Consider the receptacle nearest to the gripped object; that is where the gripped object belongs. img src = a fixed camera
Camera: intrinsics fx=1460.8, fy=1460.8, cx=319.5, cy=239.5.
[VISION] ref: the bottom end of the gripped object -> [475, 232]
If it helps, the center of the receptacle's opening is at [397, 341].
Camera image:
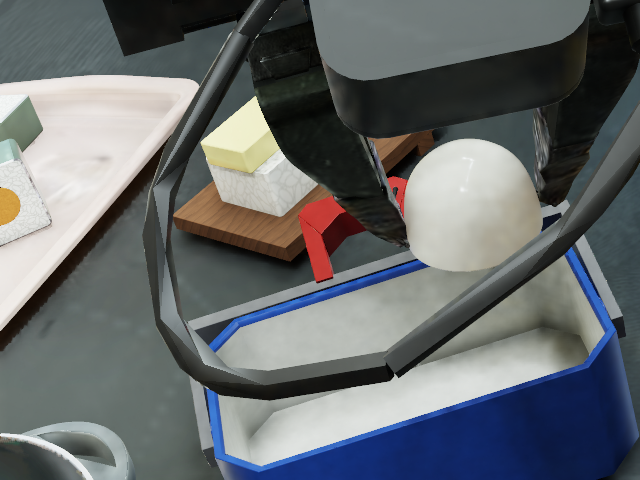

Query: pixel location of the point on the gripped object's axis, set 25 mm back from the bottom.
[460, 160]
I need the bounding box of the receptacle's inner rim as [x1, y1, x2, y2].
[207, 222, 617, 476]
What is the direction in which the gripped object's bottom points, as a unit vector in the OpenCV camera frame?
[0.22, 0.79, 0.57]
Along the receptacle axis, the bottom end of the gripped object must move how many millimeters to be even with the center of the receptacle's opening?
35.7 mm
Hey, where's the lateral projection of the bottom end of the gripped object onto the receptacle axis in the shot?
[367, 248]
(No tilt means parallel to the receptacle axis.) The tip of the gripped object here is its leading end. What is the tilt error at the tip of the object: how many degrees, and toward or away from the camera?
1.6° away from the camera
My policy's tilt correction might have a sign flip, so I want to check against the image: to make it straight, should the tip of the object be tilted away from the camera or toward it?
The tip should be tilted toward the camera.
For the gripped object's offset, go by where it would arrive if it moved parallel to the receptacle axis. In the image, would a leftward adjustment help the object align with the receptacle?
Yes
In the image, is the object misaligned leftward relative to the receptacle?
No
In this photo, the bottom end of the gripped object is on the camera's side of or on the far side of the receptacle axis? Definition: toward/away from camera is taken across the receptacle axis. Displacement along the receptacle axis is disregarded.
camera's side
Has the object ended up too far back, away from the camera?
No
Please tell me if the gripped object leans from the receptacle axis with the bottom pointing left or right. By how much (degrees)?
left, 3.1 degrees
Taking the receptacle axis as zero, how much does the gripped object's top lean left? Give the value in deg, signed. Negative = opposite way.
-3.1
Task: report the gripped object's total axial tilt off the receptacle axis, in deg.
3.5 degrees
